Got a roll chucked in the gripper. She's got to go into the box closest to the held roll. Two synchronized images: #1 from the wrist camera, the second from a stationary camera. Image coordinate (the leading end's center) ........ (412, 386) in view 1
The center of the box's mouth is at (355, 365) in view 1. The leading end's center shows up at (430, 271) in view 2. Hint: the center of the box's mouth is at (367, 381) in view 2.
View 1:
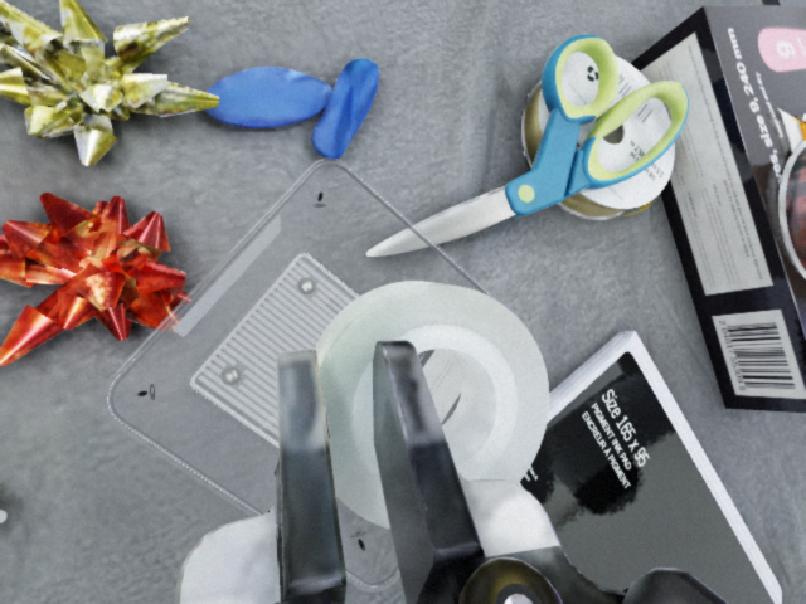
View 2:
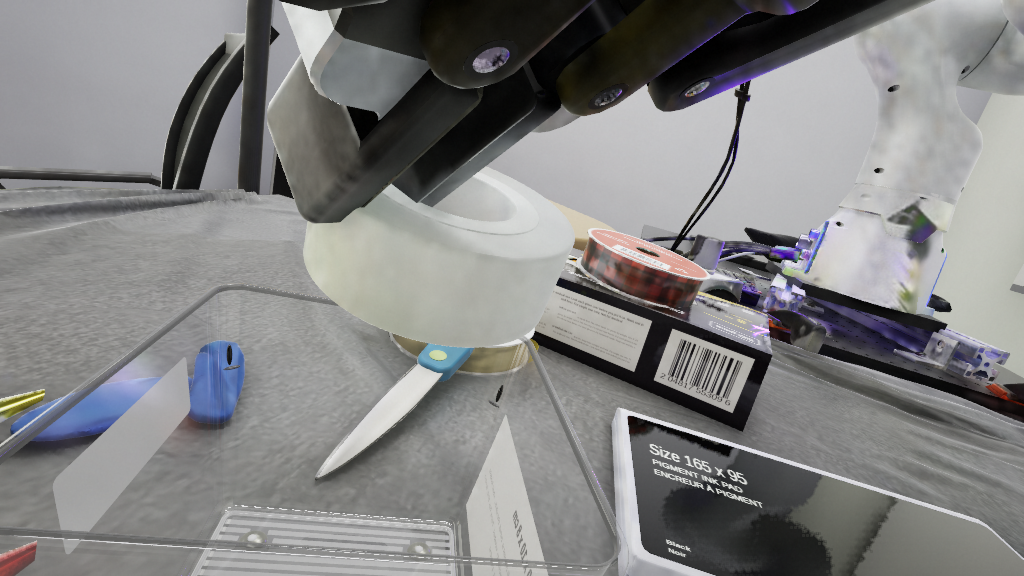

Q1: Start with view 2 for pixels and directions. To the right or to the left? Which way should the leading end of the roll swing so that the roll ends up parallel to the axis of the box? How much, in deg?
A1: 3° right
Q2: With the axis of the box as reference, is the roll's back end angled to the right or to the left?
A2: Right
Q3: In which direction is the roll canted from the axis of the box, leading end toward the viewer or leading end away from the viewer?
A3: Away
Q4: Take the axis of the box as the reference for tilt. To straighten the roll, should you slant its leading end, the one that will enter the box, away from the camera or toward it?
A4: toward
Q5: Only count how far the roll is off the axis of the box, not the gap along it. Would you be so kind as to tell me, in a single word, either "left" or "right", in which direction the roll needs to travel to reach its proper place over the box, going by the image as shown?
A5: left
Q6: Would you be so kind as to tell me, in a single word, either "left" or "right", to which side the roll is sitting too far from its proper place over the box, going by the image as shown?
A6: right
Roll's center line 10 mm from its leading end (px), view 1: (424, 398)
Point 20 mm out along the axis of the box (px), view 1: (374, 366)
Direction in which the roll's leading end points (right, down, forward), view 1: [-0.25, -0.09, 0.96]
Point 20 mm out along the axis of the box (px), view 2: (382, 302)
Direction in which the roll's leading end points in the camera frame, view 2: [-0.33, 0.83, 0.46]
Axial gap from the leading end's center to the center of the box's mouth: 29.0 mm
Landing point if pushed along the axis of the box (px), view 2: (406, 385)
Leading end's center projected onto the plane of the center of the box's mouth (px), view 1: (378, 381)
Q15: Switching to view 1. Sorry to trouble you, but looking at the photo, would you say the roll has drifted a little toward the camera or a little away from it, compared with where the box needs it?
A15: away
